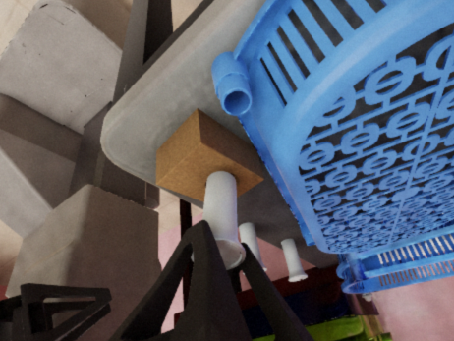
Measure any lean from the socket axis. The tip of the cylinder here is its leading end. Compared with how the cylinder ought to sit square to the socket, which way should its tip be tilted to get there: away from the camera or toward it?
Toward it

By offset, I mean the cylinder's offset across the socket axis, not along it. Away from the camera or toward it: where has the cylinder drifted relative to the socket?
Toward it

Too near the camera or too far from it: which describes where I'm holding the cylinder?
Too near the camera.

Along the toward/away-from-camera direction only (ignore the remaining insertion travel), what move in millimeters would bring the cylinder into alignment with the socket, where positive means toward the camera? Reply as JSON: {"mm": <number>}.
{"mm": -9}

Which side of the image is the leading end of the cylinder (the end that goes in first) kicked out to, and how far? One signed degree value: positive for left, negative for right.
-7°

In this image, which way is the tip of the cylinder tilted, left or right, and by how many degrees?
Right, 7 degrees
